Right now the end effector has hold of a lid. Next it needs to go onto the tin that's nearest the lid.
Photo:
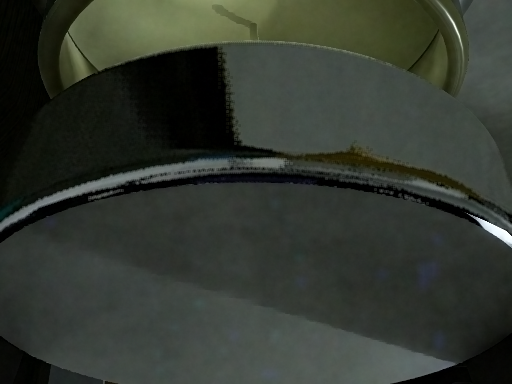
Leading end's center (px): (254, 240)
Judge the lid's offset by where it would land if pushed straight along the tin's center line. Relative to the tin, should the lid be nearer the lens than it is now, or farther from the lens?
Nearer
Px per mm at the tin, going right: 6.5
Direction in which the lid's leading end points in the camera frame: [0.00, -0.80, 0.61]
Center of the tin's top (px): (253, 111)
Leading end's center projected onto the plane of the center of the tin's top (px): (253, 114)
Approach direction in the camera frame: [-0.01, -0.93, 0.36]
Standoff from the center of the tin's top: 20.1 mm
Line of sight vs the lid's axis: 59.0 degrees
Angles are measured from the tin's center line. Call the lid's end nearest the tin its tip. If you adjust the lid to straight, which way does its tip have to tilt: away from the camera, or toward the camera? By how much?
Toward the camera, 15.9 degrees
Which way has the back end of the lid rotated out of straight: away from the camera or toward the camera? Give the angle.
Toward the camera, 15.9°
